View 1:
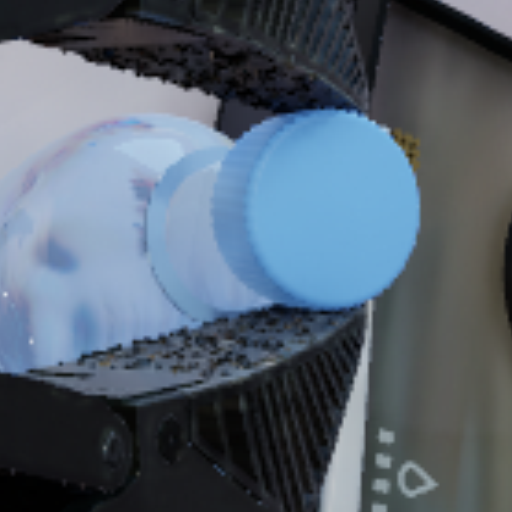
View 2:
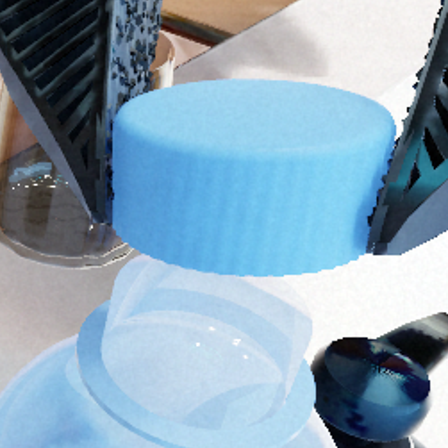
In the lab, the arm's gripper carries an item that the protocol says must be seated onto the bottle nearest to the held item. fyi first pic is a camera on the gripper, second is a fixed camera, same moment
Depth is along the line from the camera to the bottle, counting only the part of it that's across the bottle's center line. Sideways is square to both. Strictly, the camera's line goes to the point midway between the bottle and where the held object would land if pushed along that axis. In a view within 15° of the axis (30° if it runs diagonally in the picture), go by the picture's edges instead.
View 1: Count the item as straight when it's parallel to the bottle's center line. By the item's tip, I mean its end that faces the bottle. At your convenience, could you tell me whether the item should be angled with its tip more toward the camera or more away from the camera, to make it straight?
Toward

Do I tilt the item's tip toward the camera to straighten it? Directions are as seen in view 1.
Yes.

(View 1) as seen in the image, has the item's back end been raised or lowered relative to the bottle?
it's been lowered.

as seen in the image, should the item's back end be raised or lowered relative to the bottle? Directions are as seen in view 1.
it should be raised.

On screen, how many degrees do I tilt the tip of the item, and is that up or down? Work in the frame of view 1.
8°, down
